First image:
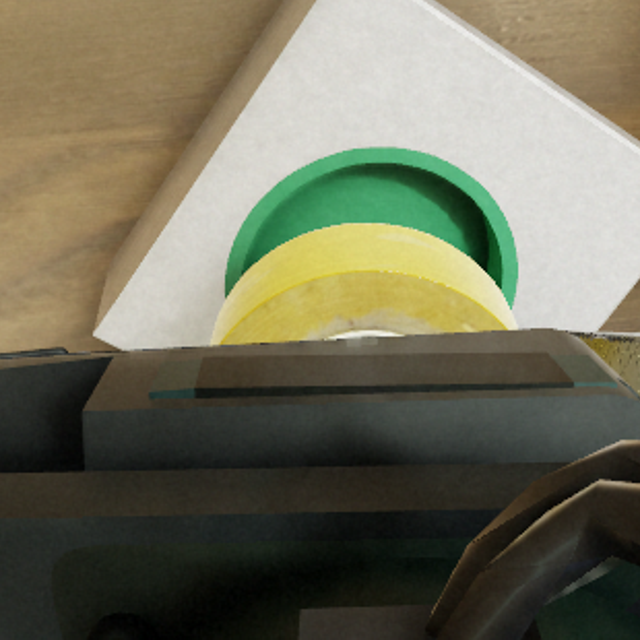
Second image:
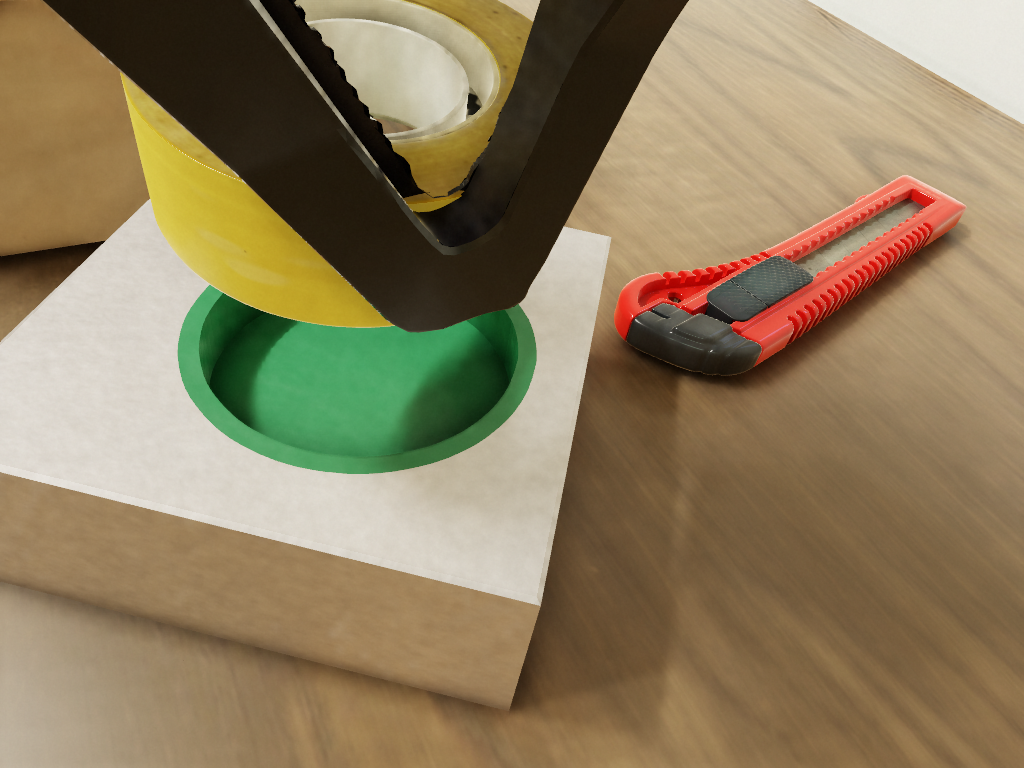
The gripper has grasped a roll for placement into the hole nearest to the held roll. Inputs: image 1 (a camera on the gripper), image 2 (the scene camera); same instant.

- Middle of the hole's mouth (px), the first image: [373, 285]
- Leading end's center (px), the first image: [365, 364]
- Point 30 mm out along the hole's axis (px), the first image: [398, 360]
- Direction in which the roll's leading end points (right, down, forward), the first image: [-0.01, -0.31, 0.95]
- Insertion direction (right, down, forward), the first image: [-0.13, -0.32, 0.94]
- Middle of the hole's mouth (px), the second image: [363, 335]
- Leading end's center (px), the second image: [359, 186]
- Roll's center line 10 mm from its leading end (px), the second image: [359, 124]
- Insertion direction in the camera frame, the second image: [-0.13, 0.71, 0.70]
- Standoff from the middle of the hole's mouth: 35 mm
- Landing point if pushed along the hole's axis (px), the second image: [360, 363]
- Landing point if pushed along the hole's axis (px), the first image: [342, 276]
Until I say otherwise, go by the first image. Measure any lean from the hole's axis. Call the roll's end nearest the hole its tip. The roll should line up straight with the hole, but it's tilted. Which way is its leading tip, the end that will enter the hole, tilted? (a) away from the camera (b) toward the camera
a
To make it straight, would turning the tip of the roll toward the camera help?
Yes
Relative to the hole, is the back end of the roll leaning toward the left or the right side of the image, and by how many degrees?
Toward the left side, 6 degrees
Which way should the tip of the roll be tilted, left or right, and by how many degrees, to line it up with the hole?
Left, 6 degrees
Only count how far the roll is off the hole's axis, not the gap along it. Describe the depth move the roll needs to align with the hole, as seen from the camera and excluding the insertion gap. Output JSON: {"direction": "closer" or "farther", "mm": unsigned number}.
{"direction": "farther", "mm": 4}
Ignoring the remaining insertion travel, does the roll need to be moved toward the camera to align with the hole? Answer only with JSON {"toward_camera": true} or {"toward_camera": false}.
{"toward_camera": false}
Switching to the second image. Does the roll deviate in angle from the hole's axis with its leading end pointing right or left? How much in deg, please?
1° left
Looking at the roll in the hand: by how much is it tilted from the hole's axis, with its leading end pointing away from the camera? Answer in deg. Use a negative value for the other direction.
7
